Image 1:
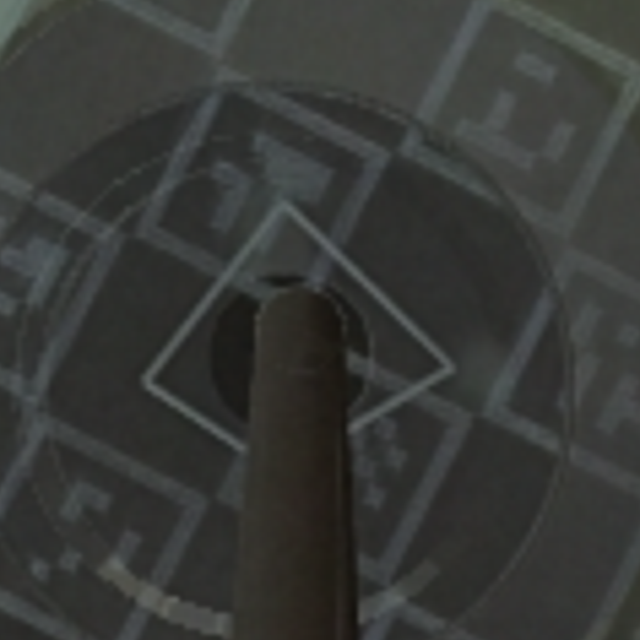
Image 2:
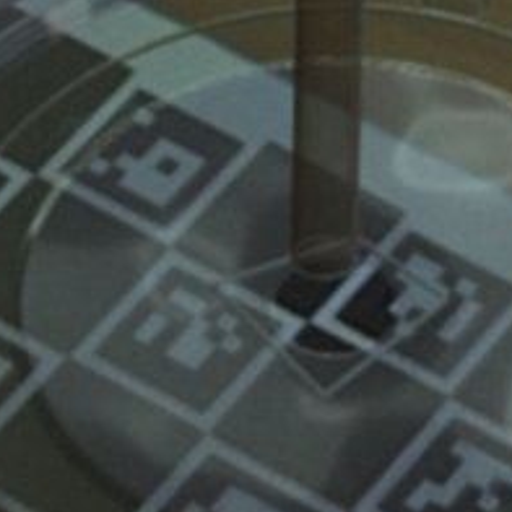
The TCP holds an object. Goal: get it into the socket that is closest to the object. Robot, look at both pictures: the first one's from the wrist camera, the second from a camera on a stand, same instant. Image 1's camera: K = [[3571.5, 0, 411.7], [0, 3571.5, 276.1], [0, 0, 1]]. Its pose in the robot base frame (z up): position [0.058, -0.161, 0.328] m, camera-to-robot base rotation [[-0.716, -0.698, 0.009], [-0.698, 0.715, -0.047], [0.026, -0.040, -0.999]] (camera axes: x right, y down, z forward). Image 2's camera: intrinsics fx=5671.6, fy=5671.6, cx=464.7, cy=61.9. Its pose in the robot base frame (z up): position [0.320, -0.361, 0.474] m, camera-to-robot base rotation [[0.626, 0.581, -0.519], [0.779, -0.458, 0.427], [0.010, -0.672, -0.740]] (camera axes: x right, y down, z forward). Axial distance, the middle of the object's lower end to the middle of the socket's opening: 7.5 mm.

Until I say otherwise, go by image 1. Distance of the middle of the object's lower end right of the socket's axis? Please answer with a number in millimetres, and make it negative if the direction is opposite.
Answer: -0.3
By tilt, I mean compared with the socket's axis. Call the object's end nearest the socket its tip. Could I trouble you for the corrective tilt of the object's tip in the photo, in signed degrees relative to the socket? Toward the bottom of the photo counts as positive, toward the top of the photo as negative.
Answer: +11.9°
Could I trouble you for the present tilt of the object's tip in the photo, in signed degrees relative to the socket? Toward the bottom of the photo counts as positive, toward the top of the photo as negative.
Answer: -11.9°
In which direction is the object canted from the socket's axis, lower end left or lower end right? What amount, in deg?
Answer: left, 0.1°
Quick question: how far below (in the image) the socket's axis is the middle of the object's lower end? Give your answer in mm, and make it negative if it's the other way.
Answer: -0.4
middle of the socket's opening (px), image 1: (304, 339)
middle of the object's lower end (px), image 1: (300, 329)
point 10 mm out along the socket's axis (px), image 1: (304, 335)
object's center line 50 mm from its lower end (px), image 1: (297, 501)
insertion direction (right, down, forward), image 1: [-0.03, 0.04, 1.00]
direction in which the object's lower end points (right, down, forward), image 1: [-0.03, -0.17, 0.99]
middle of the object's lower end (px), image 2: (323, 259)
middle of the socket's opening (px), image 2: (322, 309)
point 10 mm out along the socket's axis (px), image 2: (321, 237)
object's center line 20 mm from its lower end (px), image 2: (328, 76)
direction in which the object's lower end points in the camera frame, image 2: [-0.03, 0.81, 0.59]
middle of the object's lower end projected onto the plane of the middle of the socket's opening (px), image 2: (324, 313)
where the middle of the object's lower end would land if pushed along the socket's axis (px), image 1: (300, 332)
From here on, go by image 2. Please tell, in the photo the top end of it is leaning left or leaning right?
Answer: right
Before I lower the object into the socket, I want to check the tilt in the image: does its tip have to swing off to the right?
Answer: Yes
